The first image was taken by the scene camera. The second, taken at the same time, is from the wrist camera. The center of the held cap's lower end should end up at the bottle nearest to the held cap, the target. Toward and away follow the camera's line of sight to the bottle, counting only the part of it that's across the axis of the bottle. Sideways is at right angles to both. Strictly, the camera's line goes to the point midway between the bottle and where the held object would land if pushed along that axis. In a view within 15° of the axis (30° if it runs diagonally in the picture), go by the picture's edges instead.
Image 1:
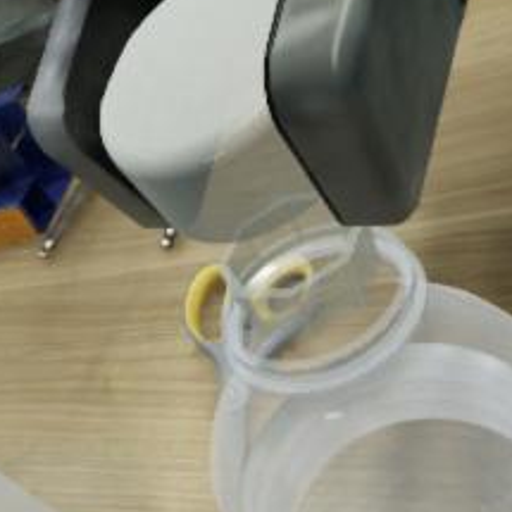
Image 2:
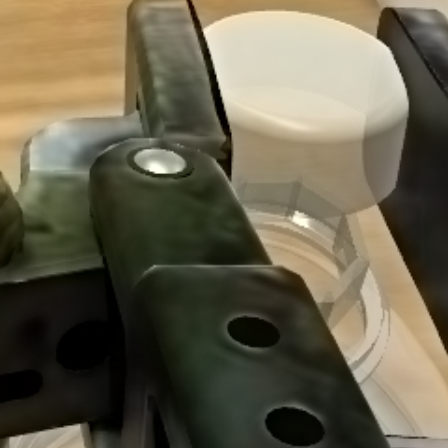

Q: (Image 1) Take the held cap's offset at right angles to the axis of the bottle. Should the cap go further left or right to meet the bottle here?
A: left
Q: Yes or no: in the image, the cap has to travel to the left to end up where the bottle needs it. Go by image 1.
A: Yes
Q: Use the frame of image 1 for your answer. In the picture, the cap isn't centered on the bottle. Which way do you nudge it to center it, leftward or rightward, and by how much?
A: Leftward, 1.2 mm
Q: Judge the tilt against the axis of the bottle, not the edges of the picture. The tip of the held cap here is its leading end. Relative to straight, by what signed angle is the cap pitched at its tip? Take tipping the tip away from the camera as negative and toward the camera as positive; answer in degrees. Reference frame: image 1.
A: -11°
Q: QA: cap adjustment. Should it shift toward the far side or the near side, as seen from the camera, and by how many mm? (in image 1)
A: Far side, 1.9 mm
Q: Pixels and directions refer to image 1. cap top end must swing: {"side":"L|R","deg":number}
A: {"side":"R","deg":8}
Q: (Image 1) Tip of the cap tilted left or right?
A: Right
